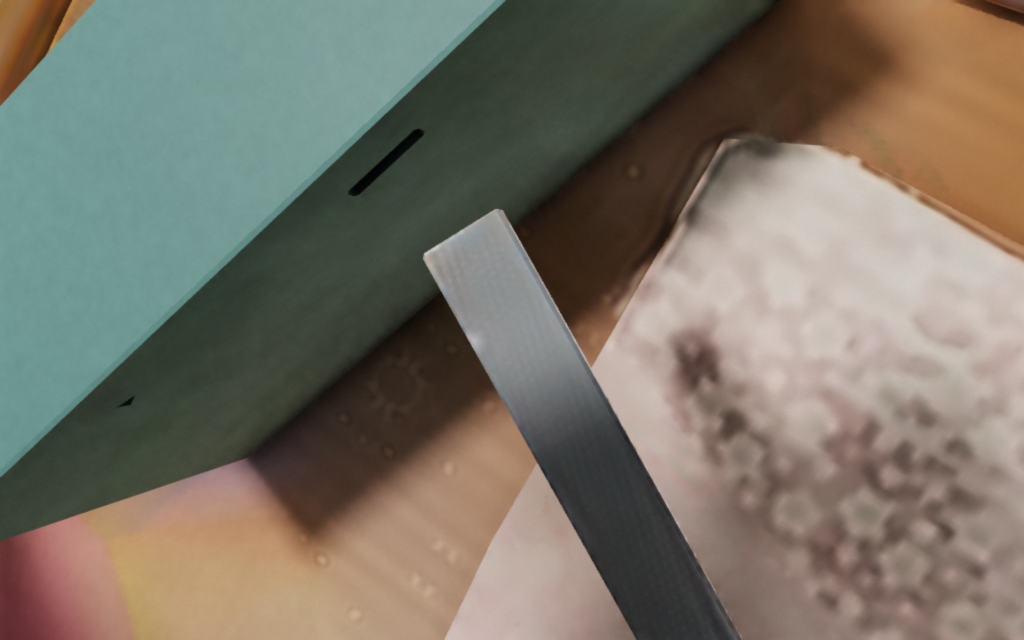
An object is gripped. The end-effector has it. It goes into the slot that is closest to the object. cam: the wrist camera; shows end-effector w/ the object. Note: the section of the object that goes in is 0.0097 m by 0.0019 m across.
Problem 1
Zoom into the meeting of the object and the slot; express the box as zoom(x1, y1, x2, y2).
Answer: zoom(270, 0, 840, 570)
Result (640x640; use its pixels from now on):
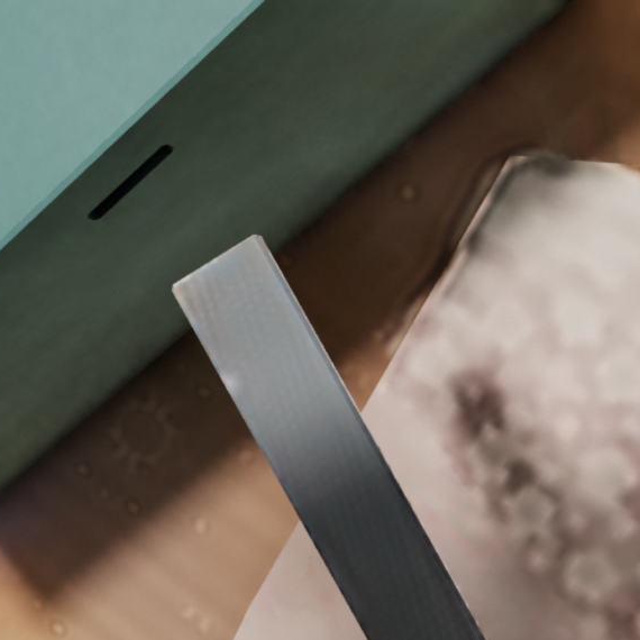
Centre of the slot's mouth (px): (130, 183)
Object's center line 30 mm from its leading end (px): (376, 548)
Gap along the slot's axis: 1.2 cm
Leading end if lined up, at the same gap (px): (203, 278)
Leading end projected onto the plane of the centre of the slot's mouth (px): (138, 160)
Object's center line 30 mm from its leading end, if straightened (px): (419, 527)
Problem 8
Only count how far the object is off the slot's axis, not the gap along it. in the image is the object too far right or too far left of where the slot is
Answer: too far right
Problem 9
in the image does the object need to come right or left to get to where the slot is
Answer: left
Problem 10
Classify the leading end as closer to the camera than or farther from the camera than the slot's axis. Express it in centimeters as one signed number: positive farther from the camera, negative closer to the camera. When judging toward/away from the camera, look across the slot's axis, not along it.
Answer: -0.3
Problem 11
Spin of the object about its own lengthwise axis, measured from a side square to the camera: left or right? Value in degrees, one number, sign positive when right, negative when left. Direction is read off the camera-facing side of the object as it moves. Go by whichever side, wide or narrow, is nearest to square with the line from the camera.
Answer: -15
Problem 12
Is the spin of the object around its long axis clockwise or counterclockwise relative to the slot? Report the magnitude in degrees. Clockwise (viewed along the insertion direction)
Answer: Clockwise, 1 degree
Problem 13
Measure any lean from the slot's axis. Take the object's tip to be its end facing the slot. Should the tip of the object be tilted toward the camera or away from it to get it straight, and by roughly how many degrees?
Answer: Away from the camera, 8°
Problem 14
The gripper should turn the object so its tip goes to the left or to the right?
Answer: So the tip goes to the left.
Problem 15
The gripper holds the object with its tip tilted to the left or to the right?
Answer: The tip is tilted to the right.
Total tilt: 11 degrees
